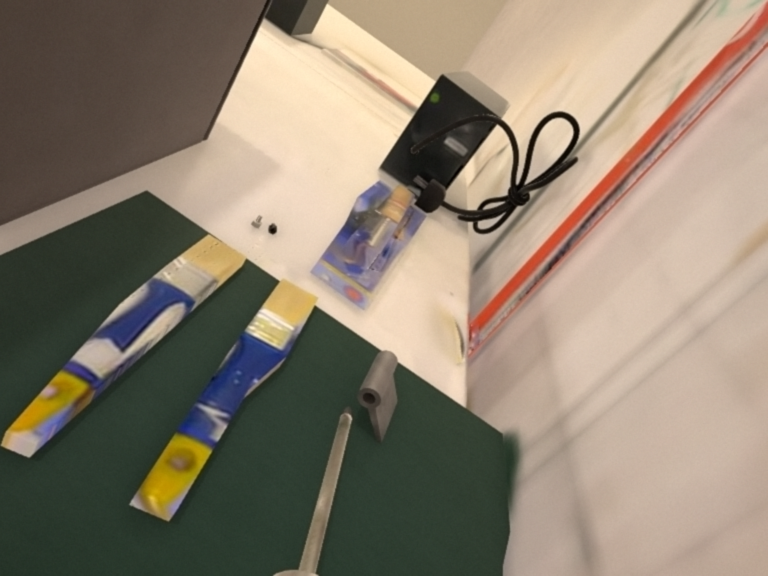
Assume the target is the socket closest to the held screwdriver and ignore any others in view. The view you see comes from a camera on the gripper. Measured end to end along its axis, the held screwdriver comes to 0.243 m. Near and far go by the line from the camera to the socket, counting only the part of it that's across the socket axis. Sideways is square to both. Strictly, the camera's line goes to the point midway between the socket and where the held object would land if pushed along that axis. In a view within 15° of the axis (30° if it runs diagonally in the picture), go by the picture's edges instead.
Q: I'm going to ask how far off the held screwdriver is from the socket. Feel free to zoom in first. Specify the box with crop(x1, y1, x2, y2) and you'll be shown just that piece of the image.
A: crop(310, 350, 410, 450)
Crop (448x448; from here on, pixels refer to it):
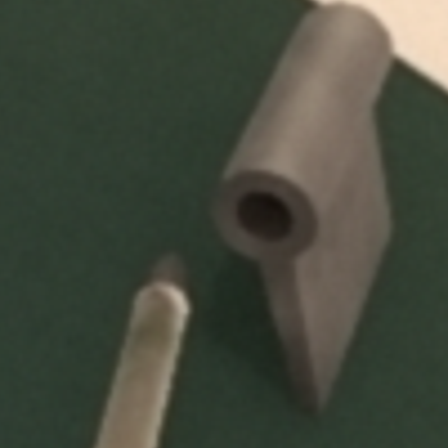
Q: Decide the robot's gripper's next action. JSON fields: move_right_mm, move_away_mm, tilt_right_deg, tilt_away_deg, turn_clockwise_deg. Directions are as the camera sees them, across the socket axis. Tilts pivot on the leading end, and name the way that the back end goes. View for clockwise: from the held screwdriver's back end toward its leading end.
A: {"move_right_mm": 7.8, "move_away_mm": 1.6, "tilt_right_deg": -8, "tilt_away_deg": 8, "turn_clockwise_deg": 0}
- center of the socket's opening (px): (264,216)
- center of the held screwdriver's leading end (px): (173,260)
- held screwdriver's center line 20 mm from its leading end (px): (150,355)
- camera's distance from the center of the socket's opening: 31.3 cm
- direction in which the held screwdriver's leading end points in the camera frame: [0.06, -0.33, 0.94]
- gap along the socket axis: 17.6 mm
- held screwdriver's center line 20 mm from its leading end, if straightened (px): (120,362)
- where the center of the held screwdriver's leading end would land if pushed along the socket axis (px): (214,179)
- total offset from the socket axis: 8.0 mm
